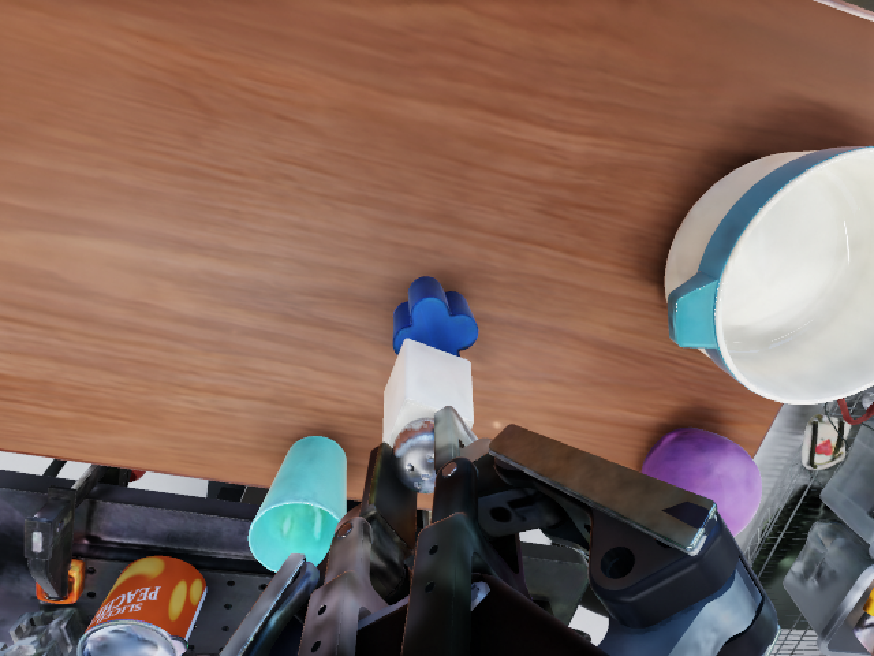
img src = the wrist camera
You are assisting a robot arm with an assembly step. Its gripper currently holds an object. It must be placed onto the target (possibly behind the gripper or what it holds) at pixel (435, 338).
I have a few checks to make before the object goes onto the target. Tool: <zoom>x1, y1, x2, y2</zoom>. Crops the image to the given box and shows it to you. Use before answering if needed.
<zoom>320, 270, 580, 530</zoom>
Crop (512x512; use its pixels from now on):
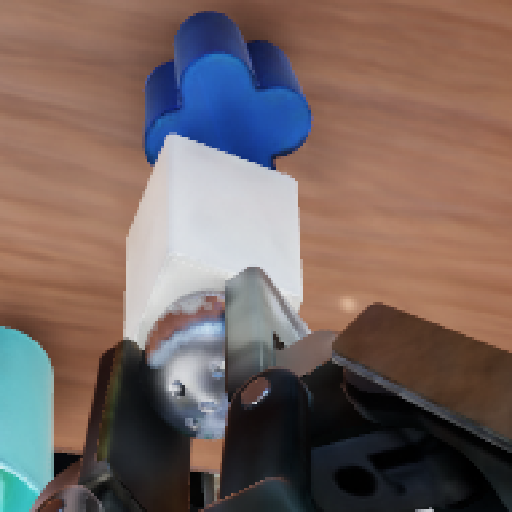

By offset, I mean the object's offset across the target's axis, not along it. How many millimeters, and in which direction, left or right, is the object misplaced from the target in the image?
7.5 mm, left

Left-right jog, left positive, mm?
-7.5 mm

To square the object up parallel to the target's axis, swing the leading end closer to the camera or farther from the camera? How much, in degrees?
closer, 2 degrees

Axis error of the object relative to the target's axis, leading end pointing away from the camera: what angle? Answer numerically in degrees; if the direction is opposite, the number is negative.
2

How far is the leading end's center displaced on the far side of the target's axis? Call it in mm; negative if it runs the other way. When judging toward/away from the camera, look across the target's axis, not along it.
15.5

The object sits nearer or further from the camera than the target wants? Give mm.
Further, 15.5 mm.

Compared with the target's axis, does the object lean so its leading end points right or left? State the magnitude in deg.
right, 4 degrees

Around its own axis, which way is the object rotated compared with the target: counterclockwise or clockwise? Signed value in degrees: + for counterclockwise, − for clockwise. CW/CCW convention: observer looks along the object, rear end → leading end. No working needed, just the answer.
11

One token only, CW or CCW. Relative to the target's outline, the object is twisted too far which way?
CCW

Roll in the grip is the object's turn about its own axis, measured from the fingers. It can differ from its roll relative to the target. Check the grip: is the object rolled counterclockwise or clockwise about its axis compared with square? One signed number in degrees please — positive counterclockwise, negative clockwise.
34

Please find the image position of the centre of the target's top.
[228, 133]

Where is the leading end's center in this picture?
[211, 208]

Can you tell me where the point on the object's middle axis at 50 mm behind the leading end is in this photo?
[209, 314]

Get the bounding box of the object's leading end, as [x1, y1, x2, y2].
[125, 129, 298, 282]

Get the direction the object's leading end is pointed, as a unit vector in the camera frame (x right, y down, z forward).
[-0.01, -0.33, 0.94]

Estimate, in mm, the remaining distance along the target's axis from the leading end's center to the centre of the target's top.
8.8 mm

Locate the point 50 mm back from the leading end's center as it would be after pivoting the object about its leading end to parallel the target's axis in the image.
[226, 319]

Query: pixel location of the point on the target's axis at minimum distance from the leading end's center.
[231, 147]

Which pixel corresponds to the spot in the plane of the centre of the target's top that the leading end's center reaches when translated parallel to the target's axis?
[208, 193]
